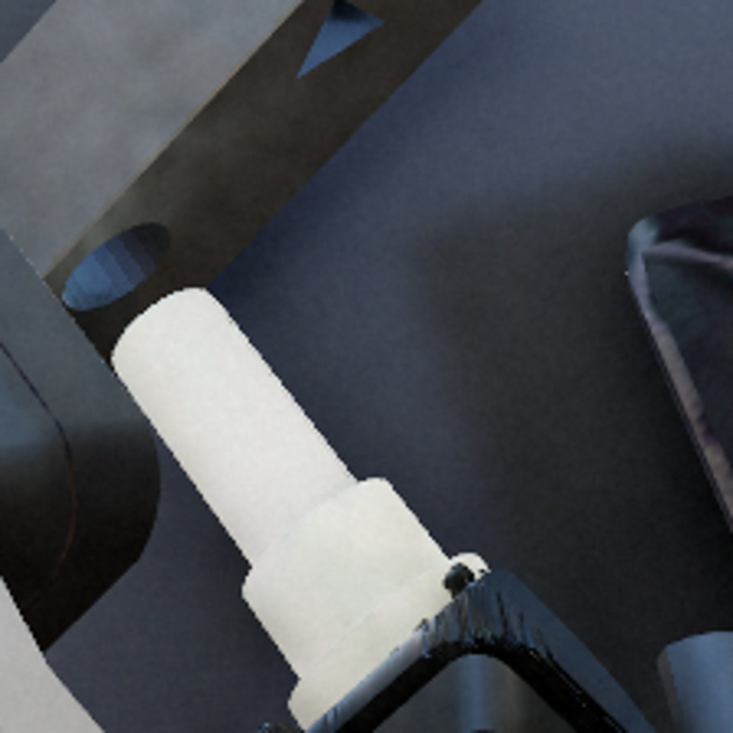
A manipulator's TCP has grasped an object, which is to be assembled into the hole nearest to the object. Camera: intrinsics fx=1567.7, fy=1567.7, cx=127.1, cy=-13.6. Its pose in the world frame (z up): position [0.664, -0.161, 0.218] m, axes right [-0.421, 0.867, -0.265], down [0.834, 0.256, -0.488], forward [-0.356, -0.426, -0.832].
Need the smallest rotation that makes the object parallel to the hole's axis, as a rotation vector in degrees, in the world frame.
[1, -1, -1]
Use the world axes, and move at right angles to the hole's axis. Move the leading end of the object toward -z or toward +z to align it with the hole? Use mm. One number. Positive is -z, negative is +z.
2
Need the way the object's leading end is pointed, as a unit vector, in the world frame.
[-0.50, -0.87, 0.02]
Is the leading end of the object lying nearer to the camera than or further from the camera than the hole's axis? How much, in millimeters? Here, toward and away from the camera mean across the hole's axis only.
2 mm nearer
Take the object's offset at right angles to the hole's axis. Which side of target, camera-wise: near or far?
Near.
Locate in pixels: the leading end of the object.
(159, 326)
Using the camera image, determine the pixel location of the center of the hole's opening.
(118, 267)
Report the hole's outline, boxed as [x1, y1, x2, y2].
[63, 222, 170, 309]
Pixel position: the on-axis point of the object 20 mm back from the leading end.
(253, 453)
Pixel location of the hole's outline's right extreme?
(169, 229)
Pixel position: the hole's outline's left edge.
(66, 304)
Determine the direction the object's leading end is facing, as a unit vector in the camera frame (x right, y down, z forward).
[-0.55, -0.65, 0.53]
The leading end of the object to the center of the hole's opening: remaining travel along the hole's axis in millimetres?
11 mm
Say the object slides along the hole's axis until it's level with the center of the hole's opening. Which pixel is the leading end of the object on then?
(114, 261)
